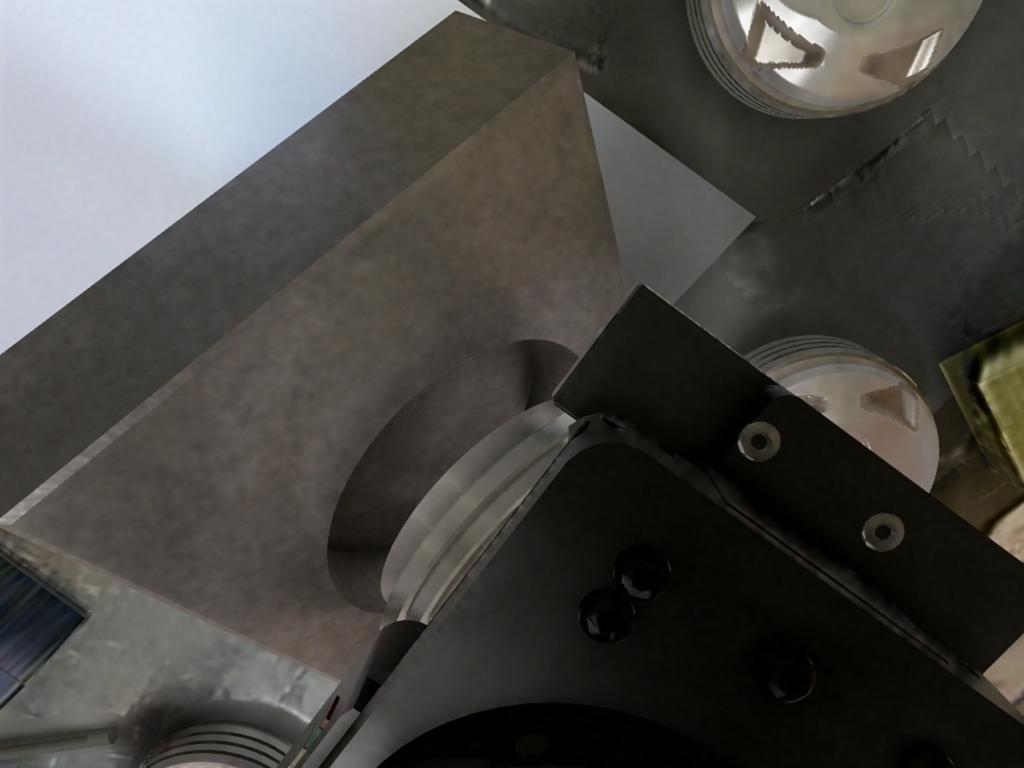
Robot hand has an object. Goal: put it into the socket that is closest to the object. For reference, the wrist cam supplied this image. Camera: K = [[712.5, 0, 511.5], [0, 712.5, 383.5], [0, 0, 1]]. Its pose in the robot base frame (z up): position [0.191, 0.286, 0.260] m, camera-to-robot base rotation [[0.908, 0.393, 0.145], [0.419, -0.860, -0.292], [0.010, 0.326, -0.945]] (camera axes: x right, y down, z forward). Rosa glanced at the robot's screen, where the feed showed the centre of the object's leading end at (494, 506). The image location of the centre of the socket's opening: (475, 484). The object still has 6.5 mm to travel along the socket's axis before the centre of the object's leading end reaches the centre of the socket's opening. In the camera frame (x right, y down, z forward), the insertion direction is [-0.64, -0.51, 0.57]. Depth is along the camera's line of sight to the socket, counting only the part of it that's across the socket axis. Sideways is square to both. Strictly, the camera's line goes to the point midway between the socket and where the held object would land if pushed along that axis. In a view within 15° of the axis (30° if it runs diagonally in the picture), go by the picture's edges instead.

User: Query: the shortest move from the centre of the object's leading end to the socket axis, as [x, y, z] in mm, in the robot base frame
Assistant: [-2.0, 2.5, 2.0]

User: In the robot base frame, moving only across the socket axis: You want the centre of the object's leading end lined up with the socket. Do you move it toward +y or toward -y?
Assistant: +y

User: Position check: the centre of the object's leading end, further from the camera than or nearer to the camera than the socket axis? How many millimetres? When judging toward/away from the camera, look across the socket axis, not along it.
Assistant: 3.7 mm further

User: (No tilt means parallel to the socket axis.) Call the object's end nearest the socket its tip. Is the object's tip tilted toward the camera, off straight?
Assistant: Yes.

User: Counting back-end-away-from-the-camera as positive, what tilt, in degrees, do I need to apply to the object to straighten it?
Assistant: -9 degrees

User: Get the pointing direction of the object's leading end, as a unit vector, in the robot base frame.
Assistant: [-0.78, 0.10, -0.62]

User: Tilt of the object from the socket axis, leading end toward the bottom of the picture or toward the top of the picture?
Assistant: Up

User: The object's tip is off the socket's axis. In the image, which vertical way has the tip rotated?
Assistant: Up

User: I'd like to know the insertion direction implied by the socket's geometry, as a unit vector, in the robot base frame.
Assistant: [-0.70, 0.00, -0.71]
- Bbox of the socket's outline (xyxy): [327, 339, 592, 613]
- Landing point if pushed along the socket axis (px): (479, 491)
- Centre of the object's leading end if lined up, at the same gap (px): (491, 499)
